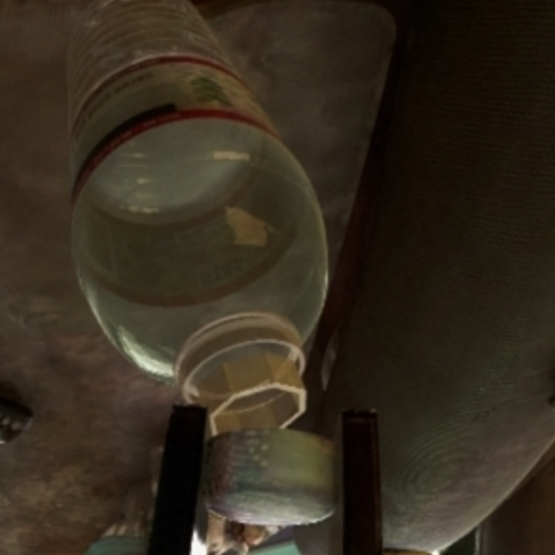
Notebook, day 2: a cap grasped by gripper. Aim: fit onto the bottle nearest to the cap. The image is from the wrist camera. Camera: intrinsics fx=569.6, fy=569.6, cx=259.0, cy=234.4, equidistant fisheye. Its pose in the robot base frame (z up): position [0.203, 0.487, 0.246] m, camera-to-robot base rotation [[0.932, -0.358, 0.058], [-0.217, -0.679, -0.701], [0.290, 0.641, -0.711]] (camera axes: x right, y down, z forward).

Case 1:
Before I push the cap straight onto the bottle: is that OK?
No. Swing the cap's back end 20° right, pivoting on its leading end. Then push it straight on.
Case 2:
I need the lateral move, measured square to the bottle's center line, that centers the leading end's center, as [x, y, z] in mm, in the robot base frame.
[0.2, 0.9, 0.0]
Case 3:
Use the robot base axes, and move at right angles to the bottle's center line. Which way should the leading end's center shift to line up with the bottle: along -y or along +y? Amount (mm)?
1 mm +y
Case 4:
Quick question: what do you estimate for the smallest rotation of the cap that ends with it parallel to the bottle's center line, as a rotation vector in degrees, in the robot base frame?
[1, 20, 0]
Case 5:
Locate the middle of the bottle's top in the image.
(257, 415)
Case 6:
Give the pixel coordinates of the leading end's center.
(271, 455)
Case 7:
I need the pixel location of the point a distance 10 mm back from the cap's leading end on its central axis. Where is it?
(269, 505)
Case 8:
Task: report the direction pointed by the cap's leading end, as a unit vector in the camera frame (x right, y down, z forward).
[0.05, -0.71, 0.70]
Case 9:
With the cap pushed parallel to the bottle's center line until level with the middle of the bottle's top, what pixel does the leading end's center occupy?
(257, 417)
